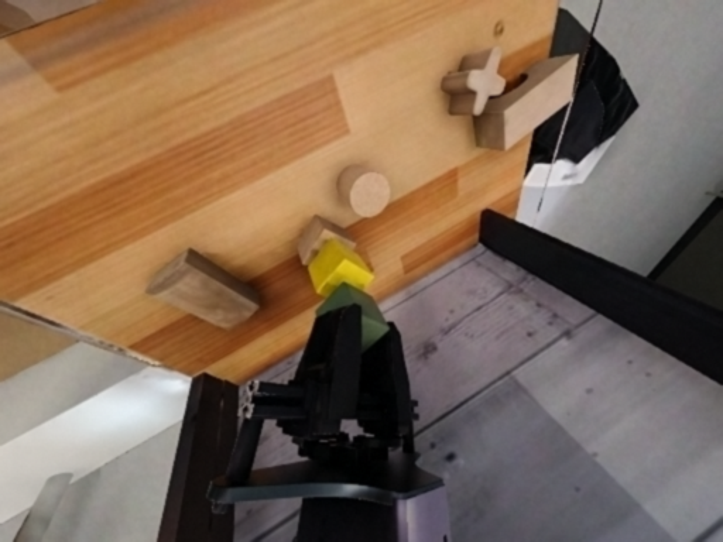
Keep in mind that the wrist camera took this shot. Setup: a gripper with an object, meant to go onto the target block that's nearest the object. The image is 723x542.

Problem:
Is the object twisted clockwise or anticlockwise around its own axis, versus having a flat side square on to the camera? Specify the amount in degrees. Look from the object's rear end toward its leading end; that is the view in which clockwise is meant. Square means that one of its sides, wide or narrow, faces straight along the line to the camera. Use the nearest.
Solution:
anticlockwise, 34°
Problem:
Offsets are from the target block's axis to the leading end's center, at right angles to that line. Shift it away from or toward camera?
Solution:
Toward
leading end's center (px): [344, 303]
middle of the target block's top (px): [347, 285]
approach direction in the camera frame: [-0.39, -0.55, 0.74]
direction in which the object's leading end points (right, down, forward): [-0.31, -0.58, 0.76]
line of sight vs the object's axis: 47°
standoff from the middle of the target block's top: 3.7 mm
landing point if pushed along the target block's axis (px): [342, 299]
